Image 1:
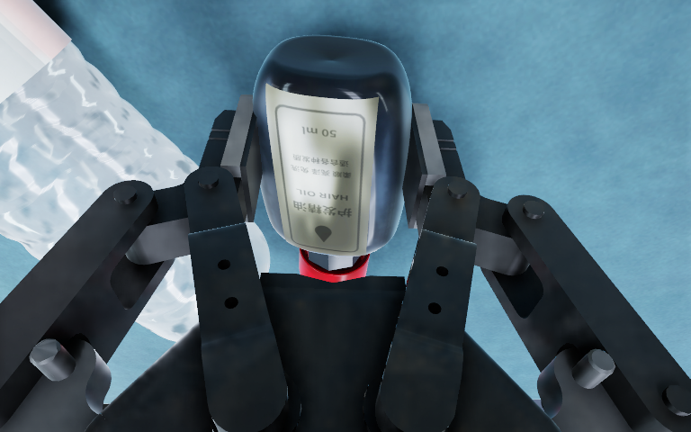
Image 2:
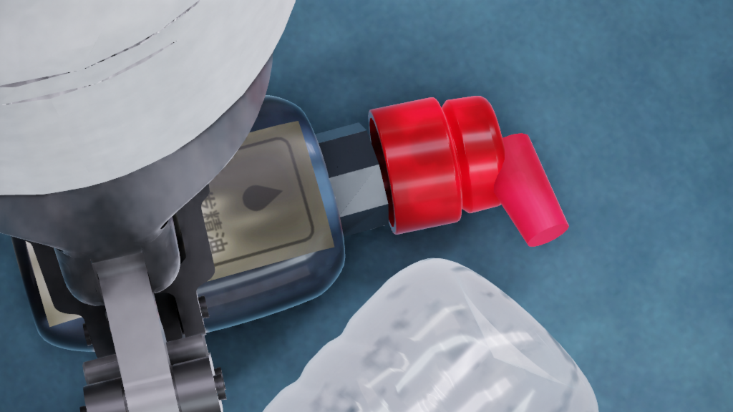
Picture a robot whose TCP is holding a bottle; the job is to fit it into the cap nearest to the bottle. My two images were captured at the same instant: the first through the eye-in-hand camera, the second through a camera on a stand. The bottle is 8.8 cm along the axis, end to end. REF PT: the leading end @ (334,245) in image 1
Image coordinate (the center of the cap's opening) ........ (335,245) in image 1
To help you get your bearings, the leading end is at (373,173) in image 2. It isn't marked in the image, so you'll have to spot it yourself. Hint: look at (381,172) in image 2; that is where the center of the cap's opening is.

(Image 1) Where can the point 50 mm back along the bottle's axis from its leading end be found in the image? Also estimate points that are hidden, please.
(333,158)

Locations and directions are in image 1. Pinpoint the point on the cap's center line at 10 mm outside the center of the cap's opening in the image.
(336,230)

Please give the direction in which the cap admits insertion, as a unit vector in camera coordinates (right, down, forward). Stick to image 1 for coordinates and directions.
[-0.09, 0.67, 0.74]

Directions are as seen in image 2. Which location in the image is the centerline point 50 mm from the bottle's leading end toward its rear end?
(175,227)

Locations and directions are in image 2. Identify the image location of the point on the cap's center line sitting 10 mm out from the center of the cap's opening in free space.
(342,180)

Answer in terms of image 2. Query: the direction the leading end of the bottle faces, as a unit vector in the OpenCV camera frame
[0.96, -0.26, 0.13]

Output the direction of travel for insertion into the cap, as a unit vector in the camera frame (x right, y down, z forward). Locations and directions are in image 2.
[0.98, -0.20, 0.09]

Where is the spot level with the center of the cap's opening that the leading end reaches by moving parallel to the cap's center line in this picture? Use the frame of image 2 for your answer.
(382,171)

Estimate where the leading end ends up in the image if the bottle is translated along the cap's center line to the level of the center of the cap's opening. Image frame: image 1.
(334,248)

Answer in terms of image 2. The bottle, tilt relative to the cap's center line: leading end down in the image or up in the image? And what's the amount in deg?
up, 4°

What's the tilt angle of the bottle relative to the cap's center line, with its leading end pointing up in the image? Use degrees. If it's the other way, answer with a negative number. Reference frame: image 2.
+4

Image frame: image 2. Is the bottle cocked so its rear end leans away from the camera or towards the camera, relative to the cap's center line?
towards

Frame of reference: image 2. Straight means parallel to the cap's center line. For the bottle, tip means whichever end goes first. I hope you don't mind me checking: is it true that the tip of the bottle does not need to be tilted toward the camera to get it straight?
No

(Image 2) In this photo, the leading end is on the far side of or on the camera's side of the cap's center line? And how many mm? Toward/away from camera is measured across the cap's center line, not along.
camera's side, 1.9 mm

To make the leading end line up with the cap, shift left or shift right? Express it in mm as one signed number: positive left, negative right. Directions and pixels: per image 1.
-0.2
